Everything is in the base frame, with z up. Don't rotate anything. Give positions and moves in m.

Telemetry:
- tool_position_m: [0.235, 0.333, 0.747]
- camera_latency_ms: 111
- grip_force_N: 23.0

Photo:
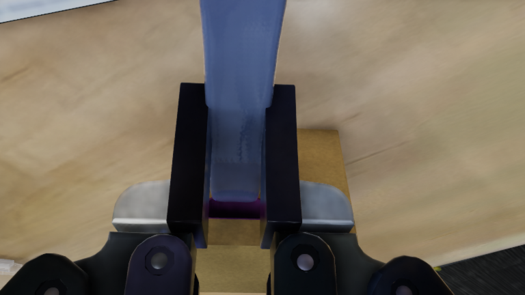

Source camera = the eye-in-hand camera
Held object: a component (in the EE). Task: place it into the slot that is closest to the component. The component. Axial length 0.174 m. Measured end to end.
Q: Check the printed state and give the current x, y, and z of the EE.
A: [0.235, 0.333, 0.747]
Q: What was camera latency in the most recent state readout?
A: 111 ms
